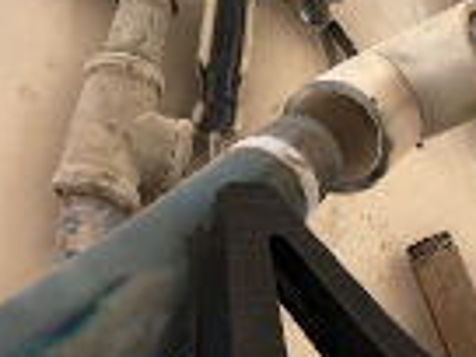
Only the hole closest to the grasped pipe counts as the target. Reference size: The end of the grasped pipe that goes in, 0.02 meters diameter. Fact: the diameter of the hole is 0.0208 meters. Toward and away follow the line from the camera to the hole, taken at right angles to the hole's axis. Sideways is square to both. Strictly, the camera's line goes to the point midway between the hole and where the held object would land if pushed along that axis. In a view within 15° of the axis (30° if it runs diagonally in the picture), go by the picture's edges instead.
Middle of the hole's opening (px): [333, 138]
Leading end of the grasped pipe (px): [299, 157]
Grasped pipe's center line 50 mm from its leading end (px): [168, 272]
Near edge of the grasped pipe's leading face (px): [332, 134]
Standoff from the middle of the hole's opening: 5.1 mm
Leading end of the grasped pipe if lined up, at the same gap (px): [323, 146]
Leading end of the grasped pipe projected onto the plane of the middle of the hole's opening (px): [310, 149]
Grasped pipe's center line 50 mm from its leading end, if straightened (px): [150, 256]

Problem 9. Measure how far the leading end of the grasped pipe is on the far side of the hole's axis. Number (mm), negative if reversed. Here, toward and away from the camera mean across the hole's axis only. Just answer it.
+6.6

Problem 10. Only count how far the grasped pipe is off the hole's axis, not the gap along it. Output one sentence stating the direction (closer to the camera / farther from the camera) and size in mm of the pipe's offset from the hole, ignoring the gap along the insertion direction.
The pipe is 6.6 mm farther from the camera.
